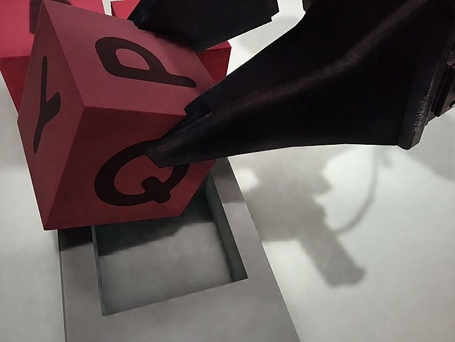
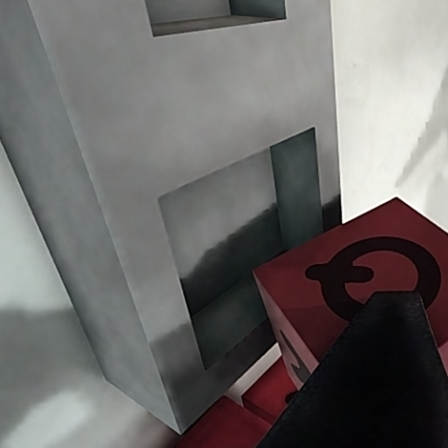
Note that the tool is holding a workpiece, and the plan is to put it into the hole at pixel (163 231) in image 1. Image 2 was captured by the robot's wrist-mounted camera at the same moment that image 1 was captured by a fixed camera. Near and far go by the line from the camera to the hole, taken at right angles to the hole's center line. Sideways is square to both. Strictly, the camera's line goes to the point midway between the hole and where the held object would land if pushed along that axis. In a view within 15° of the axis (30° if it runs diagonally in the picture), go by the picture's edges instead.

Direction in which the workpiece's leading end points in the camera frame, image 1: [-0.47, 0.68, 0.57]
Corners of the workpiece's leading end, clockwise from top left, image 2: (251, 269), (396, 195), (402, 297), (287, 373)
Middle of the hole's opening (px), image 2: (263, 240)
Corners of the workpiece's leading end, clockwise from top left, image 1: (16, 122), (138, 129), (180, 216), (43, 231)
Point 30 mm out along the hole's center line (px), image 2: (353, 275)
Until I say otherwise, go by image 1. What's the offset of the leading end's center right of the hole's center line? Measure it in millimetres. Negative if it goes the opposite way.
-20.8
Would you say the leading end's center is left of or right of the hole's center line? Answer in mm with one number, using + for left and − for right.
20.8
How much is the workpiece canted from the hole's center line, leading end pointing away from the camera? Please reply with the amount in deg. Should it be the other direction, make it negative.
-7
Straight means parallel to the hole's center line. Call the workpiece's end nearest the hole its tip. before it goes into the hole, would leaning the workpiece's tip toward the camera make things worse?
yes
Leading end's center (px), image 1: (100, 170)
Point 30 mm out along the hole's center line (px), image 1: (164, 186)
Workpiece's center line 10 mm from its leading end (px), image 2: (358, 304)
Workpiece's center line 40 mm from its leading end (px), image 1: (135, 85)
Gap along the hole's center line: 11.1 mm
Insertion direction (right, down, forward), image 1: [-0.14, 0.60, 0.79]
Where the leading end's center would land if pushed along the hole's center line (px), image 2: (314, 275)
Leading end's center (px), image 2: (341, 286)
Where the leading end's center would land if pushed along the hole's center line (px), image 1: (103, 187)
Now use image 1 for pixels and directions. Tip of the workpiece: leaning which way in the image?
Left
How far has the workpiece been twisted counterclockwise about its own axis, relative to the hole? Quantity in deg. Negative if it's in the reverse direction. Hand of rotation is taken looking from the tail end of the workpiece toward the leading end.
9
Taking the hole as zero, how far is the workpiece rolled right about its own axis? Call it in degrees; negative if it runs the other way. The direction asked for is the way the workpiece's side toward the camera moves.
9
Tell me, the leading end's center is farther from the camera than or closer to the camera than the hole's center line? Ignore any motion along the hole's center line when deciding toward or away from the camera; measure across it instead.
Farther
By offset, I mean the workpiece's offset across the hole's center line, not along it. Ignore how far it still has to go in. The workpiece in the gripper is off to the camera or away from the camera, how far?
Away from the camera, 23.5 mm.
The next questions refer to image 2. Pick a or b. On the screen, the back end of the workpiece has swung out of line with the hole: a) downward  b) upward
a
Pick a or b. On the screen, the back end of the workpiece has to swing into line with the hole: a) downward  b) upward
b
